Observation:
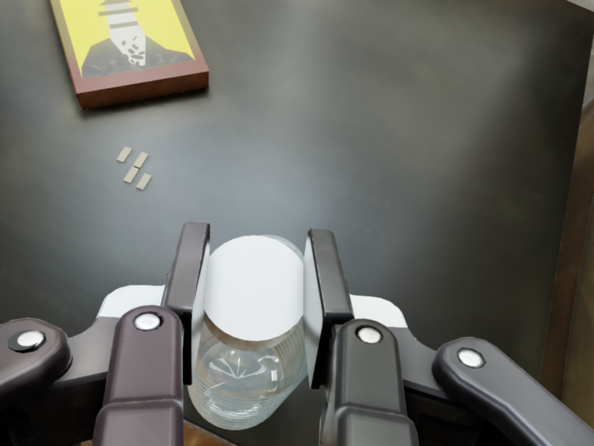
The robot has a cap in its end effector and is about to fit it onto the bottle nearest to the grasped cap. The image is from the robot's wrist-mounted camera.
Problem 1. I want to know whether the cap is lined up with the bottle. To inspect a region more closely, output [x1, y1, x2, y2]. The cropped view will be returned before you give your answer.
[120, 150, 400, 430]
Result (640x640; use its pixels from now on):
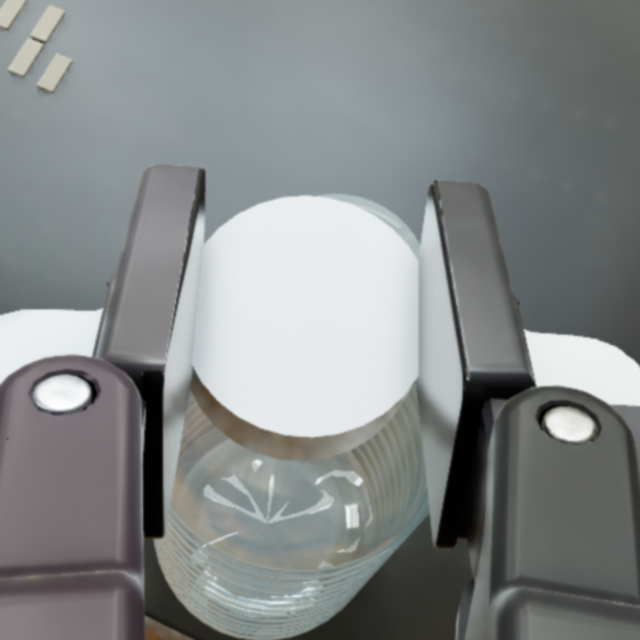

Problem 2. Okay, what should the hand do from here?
Move the cap 3 mm right and 13 mm away from the camera. Then slide it straight on.

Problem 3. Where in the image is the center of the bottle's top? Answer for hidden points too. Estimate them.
[339, 275]

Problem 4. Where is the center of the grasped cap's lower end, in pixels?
[301, 342]

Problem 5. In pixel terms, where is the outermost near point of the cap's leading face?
[270, 457]

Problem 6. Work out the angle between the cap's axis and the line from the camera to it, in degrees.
19

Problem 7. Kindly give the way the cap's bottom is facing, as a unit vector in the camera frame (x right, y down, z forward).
[-0.15, 0.45, 0.88]

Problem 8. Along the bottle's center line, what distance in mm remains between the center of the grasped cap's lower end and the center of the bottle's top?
8 mm

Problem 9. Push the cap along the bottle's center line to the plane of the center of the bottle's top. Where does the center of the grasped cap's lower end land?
[296, 361]

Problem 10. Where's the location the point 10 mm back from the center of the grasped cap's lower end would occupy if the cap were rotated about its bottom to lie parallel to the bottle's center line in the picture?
[307, 315]
